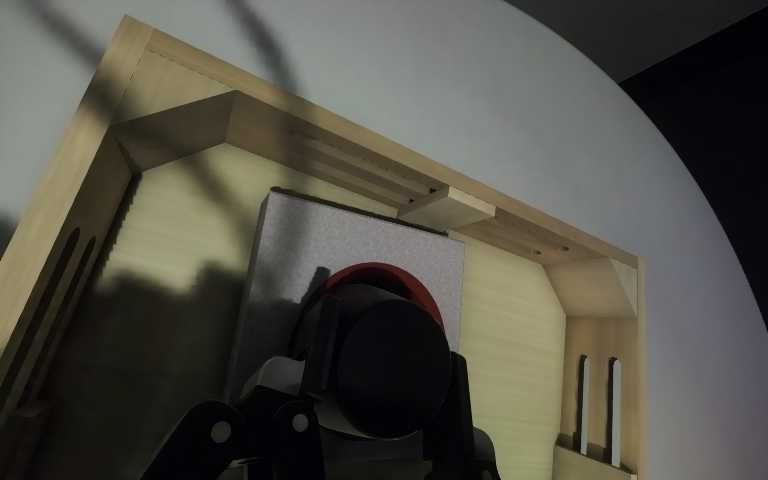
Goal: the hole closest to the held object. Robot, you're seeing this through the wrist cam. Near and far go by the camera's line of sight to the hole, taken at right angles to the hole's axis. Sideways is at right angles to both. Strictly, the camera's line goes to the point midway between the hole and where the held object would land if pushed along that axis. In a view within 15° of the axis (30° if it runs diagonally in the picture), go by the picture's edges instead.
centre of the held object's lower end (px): [356, 354]
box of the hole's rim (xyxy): [306, 276, 435, 424]
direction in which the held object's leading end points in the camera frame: [-0.45, 0.15, 0.88]

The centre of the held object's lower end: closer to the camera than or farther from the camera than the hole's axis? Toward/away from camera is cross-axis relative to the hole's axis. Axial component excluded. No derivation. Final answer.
closer

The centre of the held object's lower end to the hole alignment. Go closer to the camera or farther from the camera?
farther

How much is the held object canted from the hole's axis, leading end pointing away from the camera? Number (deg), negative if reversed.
+1

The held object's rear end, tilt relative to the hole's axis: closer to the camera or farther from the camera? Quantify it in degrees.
1° closer
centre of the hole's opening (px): [376, 347]
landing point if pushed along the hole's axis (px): [355, 353]
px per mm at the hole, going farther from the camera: 1.9
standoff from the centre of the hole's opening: 2 mm
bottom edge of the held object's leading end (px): [336, 429]
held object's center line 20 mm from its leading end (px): [376, 360]
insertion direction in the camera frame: [-0.47, 0.16, 0.87]
